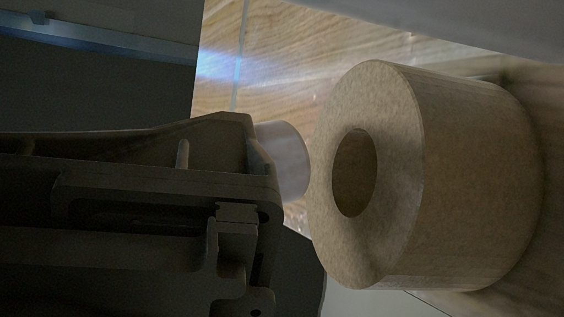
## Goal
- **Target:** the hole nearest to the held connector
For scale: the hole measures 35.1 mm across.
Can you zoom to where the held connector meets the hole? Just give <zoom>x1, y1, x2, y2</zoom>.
<zoom>220, 100, 400, 280</zoom>
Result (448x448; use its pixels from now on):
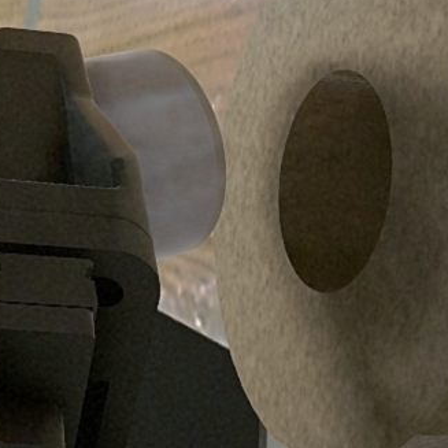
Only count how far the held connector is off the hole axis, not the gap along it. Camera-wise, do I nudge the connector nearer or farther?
nearer
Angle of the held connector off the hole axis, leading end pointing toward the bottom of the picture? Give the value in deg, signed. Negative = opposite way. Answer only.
-16
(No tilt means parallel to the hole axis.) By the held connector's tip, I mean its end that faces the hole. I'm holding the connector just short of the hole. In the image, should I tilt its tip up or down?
Down
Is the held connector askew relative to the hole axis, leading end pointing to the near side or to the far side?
Far side
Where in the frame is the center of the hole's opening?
[330, 180]
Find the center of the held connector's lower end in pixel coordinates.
[163, 150]
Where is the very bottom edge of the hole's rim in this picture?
[318, 291]
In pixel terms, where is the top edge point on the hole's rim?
[343, 69]
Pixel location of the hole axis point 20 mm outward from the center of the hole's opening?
[215, 167]
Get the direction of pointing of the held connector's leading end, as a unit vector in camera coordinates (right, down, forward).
[0.81, -0.18, 0.56]
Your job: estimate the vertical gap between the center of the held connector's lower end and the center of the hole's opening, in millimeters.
22.3
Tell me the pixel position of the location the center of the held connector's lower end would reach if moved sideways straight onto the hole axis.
[201, 166]
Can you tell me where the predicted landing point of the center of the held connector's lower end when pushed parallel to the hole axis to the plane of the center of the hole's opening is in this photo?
[285, 164]
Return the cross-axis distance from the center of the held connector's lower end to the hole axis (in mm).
15.9
